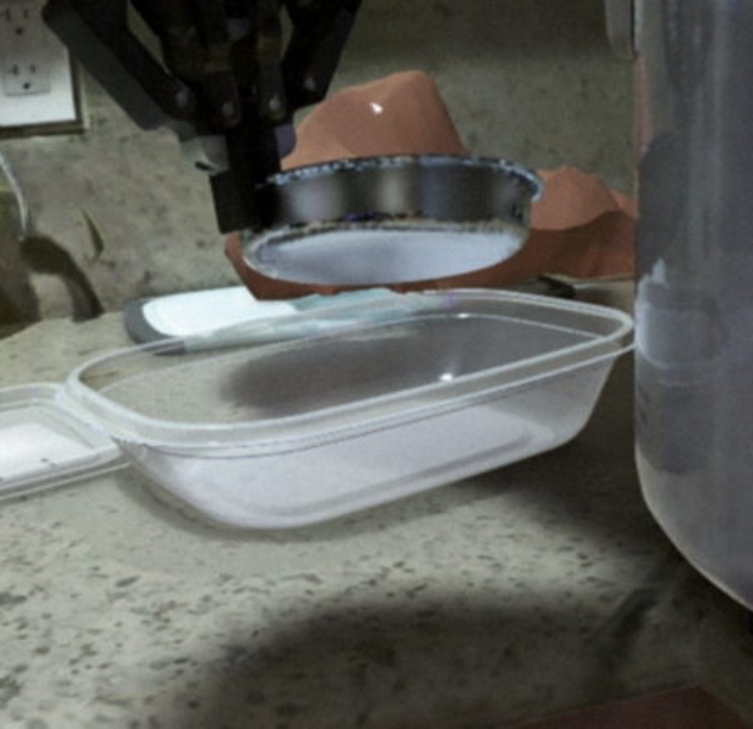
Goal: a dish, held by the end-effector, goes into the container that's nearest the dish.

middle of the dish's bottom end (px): (384, 263)
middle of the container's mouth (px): (357, 345)
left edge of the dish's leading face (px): (254, 272)
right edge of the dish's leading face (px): (516, 254)
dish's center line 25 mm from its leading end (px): (380, 204)
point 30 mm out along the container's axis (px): (352, 274)
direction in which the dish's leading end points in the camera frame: [0.05, 0.99, -0.09]
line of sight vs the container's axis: 77 degrees
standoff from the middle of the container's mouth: 32.7 mm
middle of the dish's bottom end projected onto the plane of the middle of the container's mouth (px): (389, 339)

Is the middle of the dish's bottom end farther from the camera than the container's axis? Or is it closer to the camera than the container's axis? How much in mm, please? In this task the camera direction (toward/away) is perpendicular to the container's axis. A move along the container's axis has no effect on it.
Unclear from this view: somewhere between 0.0 mm and 14.0 mm farther. A closer look or another angle would help.

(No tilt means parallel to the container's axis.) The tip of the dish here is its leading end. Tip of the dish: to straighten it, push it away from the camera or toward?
Away

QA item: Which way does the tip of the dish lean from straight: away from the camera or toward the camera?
The tip leans 19° toward the camera.
